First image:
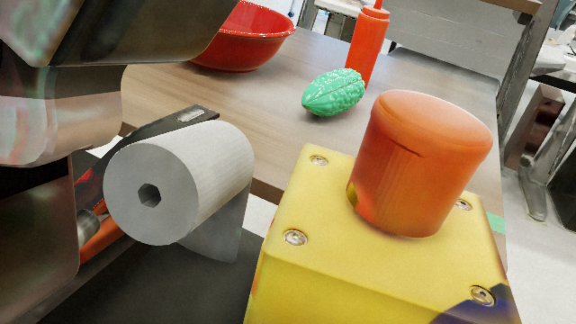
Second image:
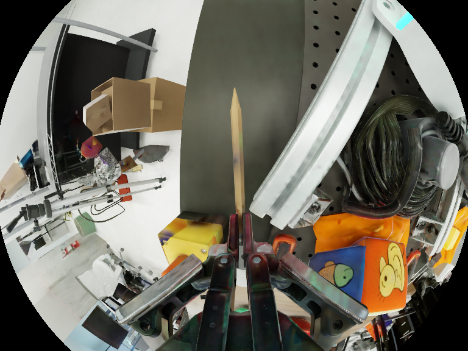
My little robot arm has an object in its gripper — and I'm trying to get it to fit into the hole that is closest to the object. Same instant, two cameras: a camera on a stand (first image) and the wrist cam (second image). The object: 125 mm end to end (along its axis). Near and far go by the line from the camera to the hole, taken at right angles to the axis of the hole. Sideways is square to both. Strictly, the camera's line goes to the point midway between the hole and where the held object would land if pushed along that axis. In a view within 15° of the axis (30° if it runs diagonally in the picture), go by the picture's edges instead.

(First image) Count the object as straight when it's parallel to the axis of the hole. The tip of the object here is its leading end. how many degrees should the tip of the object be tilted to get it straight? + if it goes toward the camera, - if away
-7°
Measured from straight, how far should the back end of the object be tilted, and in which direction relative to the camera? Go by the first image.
7°, toward the camera
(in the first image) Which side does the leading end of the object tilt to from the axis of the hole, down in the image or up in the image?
up
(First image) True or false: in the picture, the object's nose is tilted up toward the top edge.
True
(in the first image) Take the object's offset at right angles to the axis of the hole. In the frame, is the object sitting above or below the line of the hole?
Above
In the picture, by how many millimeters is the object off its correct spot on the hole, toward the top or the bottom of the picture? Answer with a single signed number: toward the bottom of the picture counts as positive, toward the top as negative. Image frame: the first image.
-1.7 mm
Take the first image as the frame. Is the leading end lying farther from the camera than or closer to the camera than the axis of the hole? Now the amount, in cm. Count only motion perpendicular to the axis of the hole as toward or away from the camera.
closer, 0.46 cm
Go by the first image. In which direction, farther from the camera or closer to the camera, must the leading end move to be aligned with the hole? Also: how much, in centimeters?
farther, 0.46 cm
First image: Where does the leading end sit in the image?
[89, 219]
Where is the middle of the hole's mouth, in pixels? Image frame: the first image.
[149, 195]
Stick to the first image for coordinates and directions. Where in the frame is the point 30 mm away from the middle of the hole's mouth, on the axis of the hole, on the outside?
[78, 233]
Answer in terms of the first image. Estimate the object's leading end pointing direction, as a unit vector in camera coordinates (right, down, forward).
[0.23, -0.45, 0.86]
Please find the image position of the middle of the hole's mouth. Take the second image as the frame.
[244, 256]
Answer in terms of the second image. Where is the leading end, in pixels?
[241, 243]
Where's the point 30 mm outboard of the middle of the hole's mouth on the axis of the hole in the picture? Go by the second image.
[245, 240]
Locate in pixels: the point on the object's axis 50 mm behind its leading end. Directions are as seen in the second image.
[239, 192]
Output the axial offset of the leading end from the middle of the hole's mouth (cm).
3.00 cm
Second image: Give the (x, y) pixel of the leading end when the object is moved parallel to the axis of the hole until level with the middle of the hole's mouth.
[241, 259]
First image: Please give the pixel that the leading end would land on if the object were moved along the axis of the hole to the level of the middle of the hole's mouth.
[158, 184]
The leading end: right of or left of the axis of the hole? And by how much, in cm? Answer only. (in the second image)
left, 0.30 cm
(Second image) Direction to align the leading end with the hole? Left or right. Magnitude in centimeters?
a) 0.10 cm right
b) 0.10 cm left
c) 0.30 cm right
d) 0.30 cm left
c
